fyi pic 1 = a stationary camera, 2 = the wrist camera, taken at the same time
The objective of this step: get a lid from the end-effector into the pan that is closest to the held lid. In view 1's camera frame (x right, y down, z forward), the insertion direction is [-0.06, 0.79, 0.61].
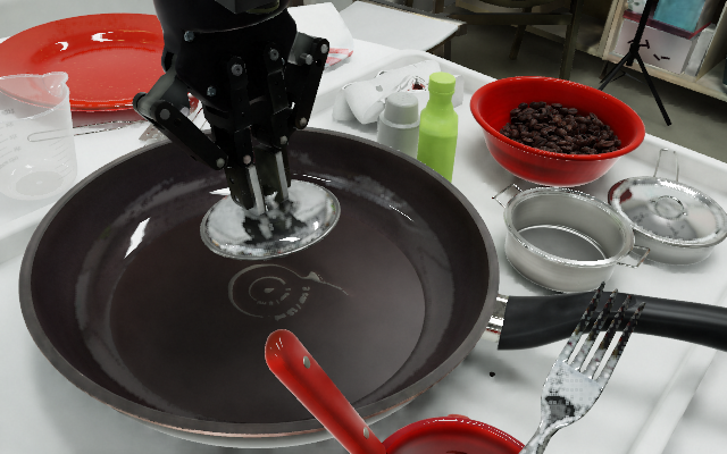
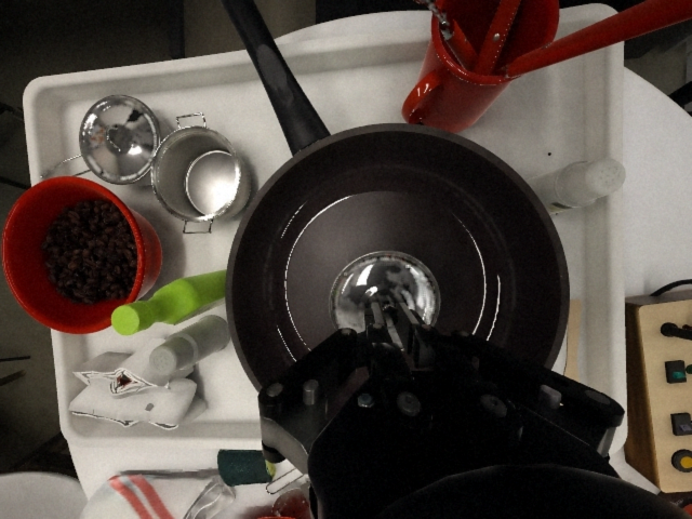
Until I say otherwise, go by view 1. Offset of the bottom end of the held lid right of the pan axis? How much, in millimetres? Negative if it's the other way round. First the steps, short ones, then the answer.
Leading end at (270, 218), pan at (271, 237)
Gap along the axis ≈ 12.9 mm
Pushed straight in, it lands at (271, 233)
Its miss has a component of 0.4 px right
Scale that way ≈ 1.47 px/mm
Offset = 0.4 / 1.47 = 0.3 mm
So: 0.3
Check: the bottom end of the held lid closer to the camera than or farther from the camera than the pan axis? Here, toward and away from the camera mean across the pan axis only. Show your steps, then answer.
View 1: leading end at (270, 218), pan at (271, 237)
View 2: leading end at (383, 304), pan at (385, 297)
Let g be the gap along the axis, d the offset away from view 1's camera, and s the offset to the right in view 1
s ≈ 0.3 mm
In view 1 it looks 12.9 mm out along the axis: 0.78 g + 0.63 d = 12.9
In view 2 it looks -4.3 mm across the axis (right is positive): -0.93 d - 0.38 s = -4.3
Solving: g = 12.9 mm, d = 4.5 mm
So: Farther
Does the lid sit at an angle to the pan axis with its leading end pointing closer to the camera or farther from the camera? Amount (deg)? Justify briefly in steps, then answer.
If it were straight, the lid would be seen about 53° from end-on
It's seen about 58° from end-on
Its back end leans 58 - 53 = 5° farther from the camera, so its leading end points closer to the camera
So: Closer, 5°
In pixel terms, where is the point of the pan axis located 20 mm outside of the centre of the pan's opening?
(270, 214)
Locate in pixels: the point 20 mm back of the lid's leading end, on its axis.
(265, 193)
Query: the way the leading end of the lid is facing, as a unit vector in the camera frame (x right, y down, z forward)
[0.09, 0.82, 0.56]
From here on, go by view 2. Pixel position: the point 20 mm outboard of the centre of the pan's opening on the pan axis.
(388, 302)
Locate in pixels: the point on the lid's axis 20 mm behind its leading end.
(388, 315)
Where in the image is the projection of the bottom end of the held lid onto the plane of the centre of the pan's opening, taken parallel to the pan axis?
(382, 300)
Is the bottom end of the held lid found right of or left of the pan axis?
Left
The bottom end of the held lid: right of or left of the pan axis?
Left
